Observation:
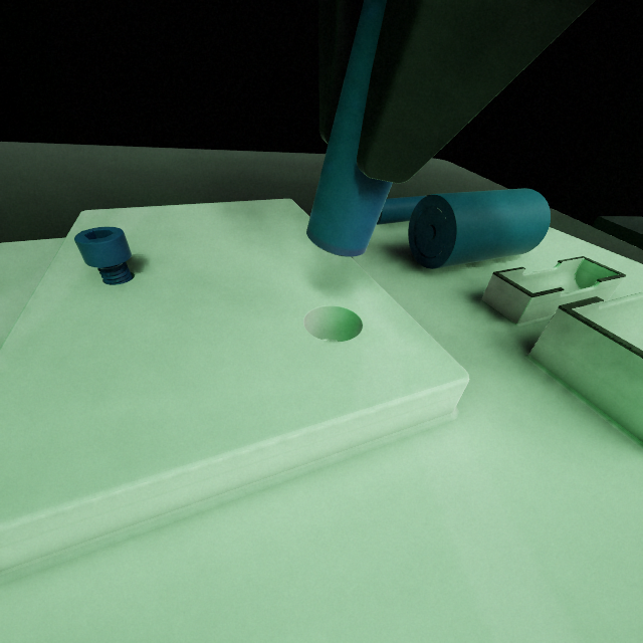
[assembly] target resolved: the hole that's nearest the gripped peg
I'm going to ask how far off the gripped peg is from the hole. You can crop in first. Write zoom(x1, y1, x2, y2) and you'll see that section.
zoom(240, 110, 490, 360)
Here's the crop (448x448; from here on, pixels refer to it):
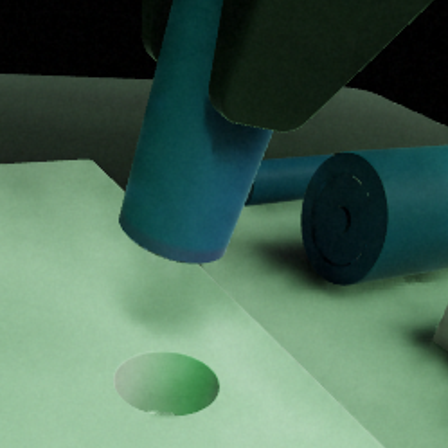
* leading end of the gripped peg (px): (171, 236)
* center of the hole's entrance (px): (166, 380)
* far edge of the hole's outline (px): (169, 351)
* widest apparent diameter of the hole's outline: 104 px
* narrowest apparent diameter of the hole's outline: 62 px
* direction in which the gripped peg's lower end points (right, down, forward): [-0.26, 0.74, 0.62]
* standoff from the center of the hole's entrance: 22 mm
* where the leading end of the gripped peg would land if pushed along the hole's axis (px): (160, 361)
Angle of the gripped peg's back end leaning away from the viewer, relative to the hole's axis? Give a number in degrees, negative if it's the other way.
-2
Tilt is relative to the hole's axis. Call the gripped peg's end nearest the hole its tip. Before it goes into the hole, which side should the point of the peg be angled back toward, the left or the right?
It should be angled back toward the right.
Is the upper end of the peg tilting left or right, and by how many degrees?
Right, 12 degrees
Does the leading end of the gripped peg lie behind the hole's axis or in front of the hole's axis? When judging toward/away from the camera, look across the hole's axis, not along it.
behind
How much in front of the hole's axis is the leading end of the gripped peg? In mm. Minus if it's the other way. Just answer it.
-5
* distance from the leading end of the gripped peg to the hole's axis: 5 mm
